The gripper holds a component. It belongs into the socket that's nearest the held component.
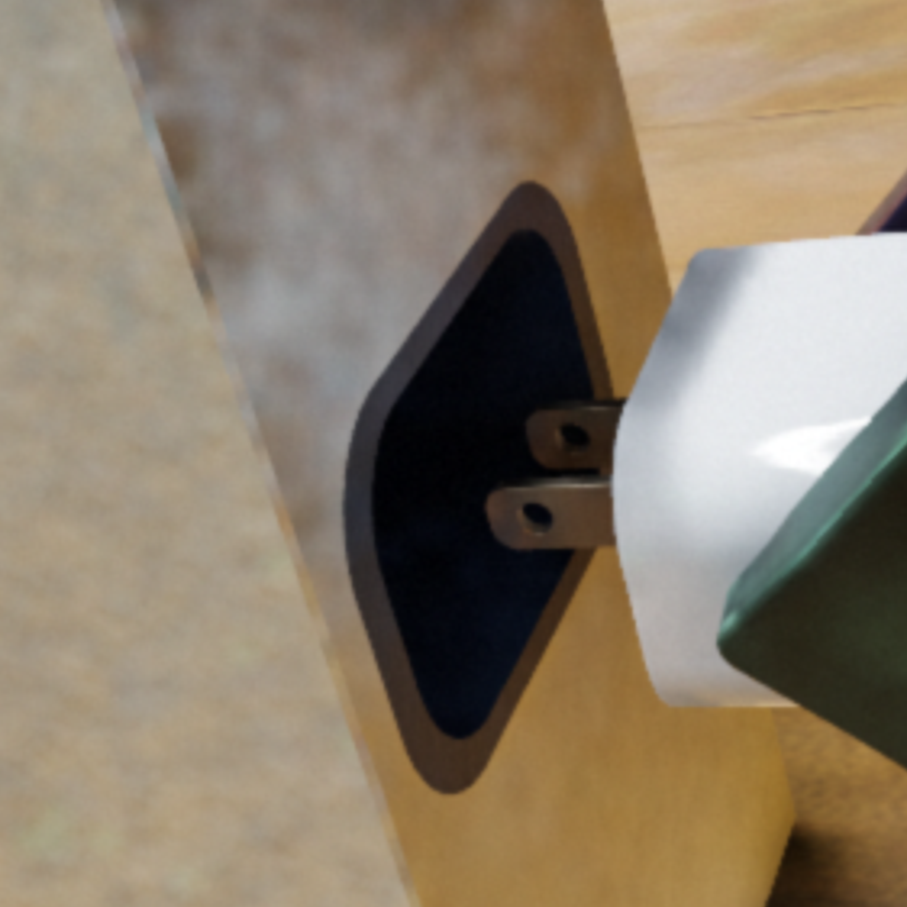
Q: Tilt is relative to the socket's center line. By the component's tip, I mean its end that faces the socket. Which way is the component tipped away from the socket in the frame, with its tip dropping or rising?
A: dropping
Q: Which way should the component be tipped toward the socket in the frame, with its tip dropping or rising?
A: rising
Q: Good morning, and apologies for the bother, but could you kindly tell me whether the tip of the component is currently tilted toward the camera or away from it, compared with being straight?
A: Toward
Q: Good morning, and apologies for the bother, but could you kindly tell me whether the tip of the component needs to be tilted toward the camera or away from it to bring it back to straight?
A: Away
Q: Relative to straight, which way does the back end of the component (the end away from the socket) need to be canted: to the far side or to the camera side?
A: Camera side
